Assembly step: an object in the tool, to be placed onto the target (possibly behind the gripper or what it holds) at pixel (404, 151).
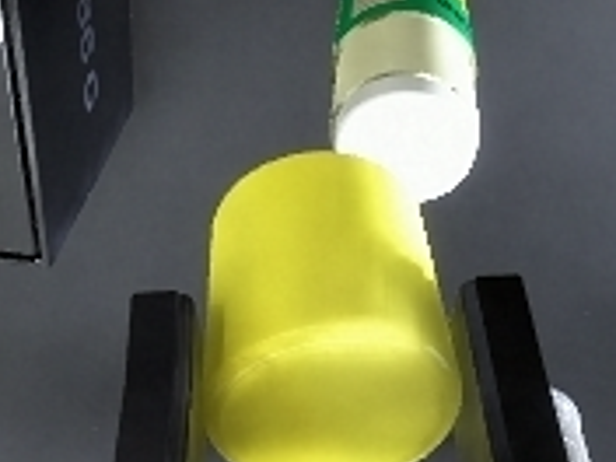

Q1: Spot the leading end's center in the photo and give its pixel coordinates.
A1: [317, 233]
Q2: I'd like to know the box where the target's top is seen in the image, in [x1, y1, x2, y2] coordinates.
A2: [333, 91, 476, 205]
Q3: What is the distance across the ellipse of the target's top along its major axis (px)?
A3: 143
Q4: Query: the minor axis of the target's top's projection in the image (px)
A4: 113
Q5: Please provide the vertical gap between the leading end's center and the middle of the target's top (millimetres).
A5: 23.8
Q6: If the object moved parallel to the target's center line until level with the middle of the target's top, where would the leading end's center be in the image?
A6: [329, 135]
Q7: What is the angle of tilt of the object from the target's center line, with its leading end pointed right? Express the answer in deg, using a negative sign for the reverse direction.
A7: -9
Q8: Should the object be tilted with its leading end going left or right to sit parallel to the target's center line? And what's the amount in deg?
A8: 9 degrees right
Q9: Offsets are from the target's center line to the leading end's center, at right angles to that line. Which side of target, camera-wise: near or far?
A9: Near.
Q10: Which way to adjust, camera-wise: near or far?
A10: Far.
